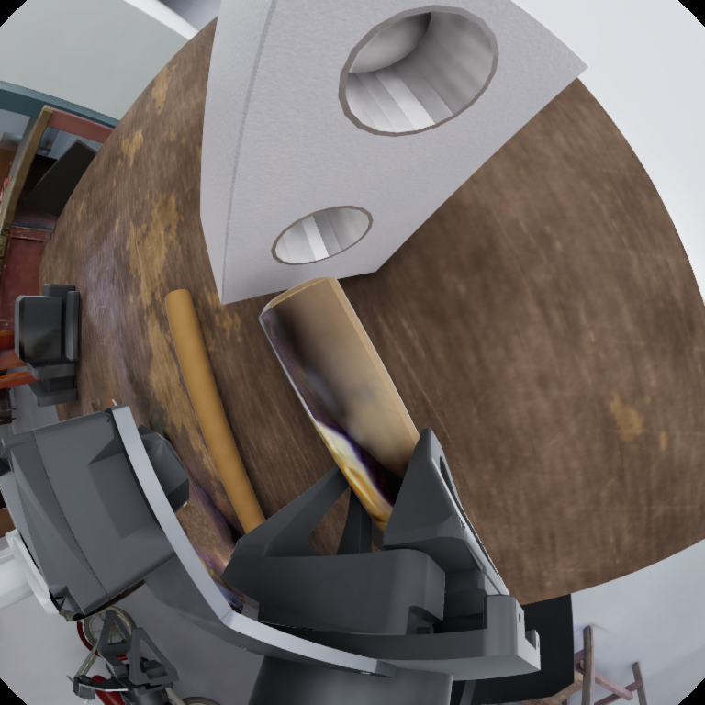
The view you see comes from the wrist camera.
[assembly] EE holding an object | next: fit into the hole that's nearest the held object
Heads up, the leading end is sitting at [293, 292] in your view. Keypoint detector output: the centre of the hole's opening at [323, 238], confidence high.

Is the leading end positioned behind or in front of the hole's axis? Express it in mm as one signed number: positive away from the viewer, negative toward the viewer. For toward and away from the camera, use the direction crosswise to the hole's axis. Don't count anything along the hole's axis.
-0.2

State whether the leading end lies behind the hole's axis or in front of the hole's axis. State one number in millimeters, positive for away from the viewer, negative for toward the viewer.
-0.2

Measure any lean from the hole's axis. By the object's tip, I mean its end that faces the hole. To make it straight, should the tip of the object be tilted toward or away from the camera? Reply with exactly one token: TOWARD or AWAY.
AWAY

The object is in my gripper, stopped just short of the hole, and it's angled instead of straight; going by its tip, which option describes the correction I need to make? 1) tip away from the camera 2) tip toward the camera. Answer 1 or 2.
1

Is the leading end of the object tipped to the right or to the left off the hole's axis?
Left

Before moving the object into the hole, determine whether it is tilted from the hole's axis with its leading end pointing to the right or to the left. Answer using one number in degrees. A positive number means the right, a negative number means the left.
-7
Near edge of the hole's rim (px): [317, 213]
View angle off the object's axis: 82 degrees
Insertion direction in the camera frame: [-0.35, -0.93, 0.11]
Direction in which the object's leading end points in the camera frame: [-0.46, -0.88, -0.11]
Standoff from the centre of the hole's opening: 18.3 mm
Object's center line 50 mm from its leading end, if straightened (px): [337, 411]
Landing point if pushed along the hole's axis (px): [280, 253]
